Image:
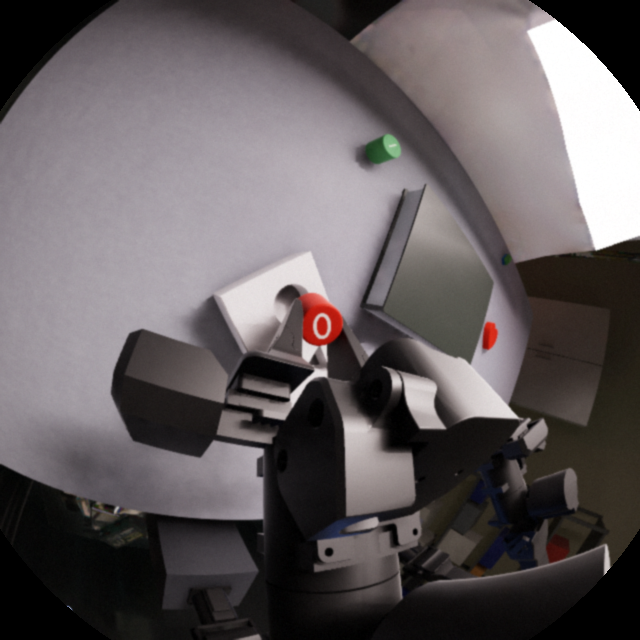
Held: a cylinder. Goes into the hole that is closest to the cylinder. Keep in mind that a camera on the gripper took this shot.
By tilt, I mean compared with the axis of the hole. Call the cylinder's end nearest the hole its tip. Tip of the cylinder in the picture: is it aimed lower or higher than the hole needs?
higher
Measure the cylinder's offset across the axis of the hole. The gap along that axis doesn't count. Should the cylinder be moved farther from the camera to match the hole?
No
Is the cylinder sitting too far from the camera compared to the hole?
Yes
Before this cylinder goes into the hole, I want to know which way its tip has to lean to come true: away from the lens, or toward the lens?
Toward the lens
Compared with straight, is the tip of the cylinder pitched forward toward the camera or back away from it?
The tip is pitched back away from the camera.
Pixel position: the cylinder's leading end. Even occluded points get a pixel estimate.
(310, 311)
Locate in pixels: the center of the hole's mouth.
(293, 305)
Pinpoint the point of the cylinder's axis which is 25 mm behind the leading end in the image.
(320, 324)
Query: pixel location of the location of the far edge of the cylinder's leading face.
(327, 316)
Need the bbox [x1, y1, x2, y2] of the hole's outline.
[273, 283, 311, 326]
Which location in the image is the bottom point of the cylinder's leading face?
(304, 329)
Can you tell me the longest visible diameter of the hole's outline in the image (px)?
43 px
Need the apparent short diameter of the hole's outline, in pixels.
38 px
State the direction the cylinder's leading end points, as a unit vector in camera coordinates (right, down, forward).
[-0.29, -0.36, 0.89]
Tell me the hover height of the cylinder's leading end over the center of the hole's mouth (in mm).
13.8 mm
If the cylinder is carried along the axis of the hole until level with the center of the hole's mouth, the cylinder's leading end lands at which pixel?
(301, 309)
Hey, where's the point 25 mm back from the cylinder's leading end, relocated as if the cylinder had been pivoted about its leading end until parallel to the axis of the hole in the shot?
(330, 316)
